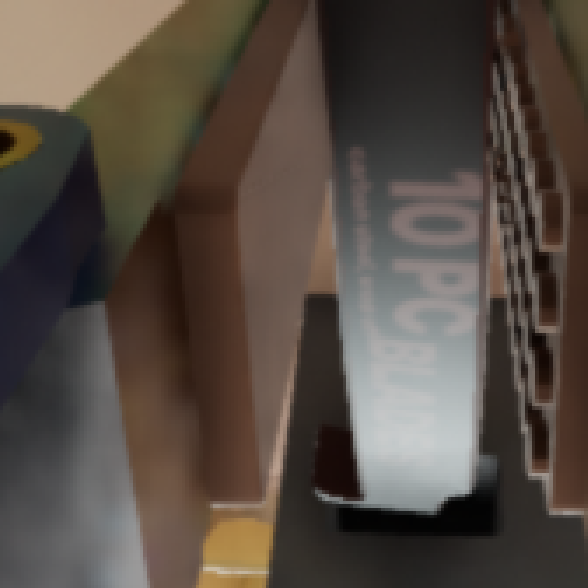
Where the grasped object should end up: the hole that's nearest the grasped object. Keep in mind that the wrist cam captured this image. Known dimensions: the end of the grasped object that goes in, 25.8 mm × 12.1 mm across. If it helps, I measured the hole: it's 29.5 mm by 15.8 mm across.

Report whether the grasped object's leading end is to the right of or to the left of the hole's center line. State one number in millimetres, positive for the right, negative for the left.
-3
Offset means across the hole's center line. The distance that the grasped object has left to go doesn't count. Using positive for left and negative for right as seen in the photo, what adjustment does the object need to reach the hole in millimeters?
-3 mm
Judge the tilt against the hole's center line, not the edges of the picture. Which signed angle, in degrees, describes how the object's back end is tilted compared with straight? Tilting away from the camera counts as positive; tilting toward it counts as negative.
-10.5°
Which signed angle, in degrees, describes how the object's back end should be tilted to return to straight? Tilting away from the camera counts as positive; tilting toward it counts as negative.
+10.5°
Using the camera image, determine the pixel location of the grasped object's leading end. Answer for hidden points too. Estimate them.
(397, 478)
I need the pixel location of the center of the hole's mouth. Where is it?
(414, 492)
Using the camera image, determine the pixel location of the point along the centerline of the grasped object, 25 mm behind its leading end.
(394, 408)
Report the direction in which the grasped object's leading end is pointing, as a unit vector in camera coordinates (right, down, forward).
[0.04, 0.63, 0.78]
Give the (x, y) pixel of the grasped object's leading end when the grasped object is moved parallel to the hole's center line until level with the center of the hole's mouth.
(397, 491)
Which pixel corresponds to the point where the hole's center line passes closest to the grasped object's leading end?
(414, 479)
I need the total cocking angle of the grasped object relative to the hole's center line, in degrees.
10.5
